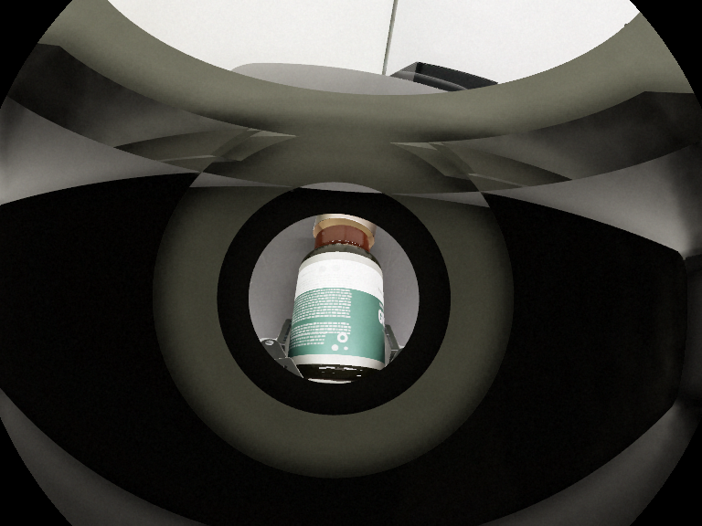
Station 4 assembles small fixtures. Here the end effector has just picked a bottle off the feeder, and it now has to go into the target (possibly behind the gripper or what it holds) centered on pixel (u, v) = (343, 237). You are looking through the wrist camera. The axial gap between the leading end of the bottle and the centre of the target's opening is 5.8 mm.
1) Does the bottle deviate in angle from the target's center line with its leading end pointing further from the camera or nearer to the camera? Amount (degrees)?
further, 5°
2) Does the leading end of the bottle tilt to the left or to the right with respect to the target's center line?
left
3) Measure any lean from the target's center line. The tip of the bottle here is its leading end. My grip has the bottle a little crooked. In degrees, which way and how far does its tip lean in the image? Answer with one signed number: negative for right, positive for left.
6°
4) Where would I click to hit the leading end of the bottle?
[342, 243]
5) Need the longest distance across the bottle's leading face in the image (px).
54 px
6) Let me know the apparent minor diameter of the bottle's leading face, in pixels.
34 px
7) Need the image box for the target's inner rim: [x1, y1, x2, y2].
[314, 217, 374, 254]
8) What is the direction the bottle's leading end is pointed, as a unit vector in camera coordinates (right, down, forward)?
[0.03, -0.83, 0.56]
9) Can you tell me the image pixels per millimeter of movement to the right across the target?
1.2
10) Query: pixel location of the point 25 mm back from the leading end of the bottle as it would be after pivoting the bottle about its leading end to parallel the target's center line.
[337, 269]
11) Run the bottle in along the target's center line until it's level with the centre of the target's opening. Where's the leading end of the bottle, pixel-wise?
[343, 237]
